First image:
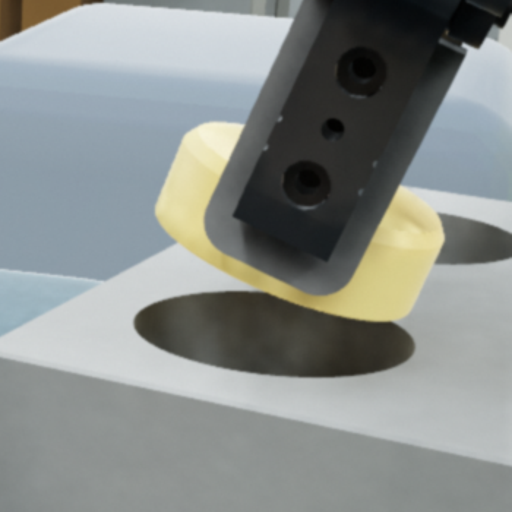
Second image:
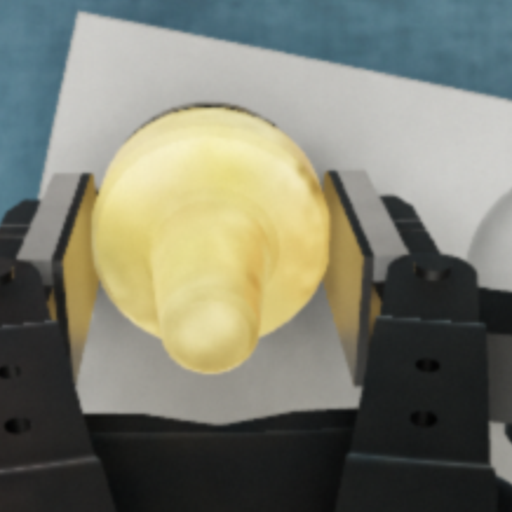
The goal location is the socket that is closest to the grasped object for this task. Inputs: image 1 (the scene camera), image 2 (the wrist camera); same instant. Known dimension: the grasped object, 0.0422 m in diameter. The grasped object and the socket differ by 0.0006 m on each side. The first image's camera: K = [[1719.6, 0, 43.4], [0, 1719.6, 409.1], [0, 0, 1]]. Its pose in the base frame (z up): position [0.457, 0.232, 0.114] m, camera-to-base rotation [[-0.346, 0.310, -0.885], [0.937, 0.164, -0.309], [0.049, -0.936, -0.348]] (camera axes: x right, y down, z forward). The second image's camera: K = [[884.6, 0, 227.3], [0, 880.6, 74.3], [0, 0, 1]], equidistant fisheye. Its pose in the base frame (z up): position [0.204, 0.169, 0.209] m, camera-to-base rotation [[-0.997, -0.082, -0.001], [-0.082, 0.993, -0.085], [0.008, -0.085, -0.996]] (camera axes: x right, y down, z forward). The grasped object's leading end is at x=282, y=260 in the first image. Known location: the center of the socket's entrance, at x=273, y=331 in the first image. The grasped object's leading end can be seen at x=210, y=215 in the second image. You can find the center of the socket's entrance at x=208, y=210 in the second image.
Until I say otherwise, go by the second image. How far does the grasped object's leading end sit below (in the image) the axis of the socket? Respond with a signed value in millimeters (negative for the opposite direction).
0.1
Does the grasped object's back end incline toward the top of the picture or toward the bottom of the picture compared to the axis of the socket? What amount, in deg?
15 degrees down
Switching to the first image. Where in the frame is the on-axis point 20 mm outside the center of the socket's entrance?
x=286, y=205
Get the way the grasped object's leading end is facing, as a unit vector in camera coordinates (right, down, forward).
[-0.31, 0.87, 0.38]
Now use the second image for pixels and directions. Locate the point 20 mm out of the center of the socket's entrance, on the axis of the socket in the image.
x=207, y=218
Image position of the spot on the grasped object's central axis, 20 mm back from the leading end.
x=210, y=256
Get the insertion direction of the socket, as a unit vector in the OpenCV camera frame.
[-0.01, 0.08, 1.00]
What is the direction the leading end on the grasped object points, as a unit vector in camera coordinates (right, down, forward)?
[-0.02, -0.18, 0.98]
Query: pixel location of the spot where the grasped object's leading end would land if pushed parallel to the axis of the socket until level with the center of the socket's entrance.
x=211, y=211
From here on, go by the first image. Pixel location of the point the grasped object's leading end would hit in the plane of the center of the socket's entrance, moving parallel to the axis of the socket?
x=274, y=330
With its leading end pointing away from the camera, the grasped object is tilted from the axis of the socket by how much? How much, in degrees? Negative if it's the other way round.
1
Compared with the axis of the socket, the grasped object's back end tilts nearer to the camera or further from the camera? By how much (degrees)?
1 degree nearer
